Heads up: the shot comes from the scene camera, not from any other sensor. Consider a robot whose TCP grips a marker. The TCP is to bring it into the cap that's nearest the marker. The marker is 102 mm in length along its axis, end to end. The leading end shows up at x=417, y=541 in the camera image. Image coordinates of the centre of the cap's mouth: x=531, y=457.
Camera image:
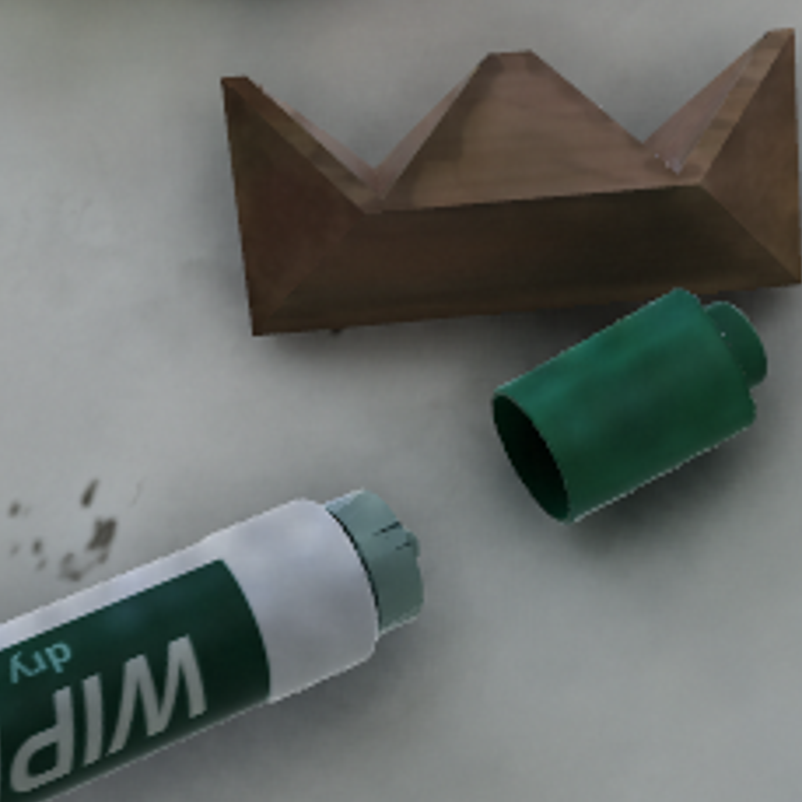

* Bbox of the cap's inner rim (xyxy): [493, 395, 569, 518]
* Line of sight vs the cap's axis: 74°
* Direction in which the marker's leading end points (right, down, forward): [0.84, -0.32, 0.43]
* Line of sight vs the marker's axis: 67°
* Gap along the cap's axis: 16.0 mm
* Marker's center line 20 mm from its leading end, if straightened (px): x=244, y=637
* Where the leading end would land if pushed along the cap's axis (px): x=549, y=467
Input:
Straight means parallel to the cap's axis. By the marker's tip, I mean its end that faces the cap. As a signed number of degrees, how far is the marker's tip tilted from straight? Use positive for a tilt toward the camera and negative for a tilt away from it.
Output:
-10°
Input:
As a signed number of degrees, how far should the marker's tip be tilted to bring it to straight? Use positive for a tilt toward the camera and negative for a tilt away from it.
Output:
+10°
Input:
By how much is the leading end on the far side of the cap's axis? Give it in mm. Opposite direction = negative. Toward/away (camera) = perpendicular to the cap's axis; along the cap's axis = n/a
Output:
-4.2
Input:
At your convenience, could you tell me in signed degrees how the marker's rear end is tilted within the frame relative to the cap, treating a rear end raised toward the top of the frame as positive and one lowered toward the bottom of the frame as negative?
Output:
+5°
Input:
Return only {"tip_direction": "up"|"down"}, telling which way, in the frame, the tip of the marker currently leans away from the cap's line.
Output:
{"tip_direction": "down"}
